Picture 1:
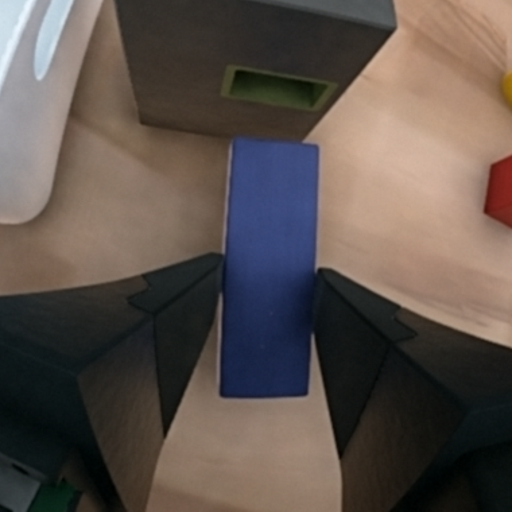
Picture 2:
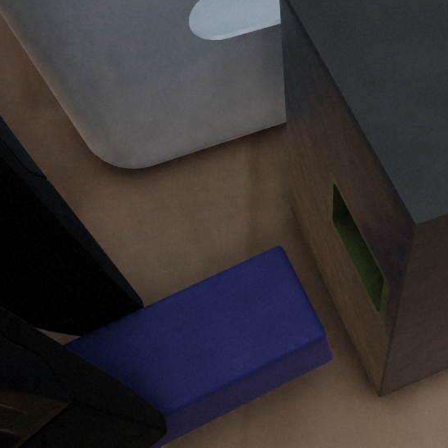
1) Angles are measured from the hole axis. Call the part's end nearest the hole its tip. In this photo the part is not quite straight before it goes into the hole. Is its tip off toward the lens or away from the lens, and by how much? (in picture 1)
Toward the lens, 8°

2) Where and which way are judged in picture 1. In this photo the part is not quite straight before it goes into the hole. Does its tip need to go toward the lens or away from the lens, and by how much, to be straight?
Away from the lens, 8°

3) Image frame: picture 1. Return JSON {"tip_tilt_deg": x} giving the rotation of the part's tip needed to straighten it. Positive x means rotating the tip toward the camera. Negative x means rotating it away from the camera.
{"tip_tilt_deg": -8}

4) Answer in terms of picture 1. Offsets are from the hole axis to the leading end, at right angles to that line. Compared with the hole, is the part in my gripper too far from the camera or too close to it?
It's too far from the camera.

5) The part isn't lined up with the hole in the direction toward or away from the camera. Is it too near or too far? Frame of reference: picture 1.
Too far
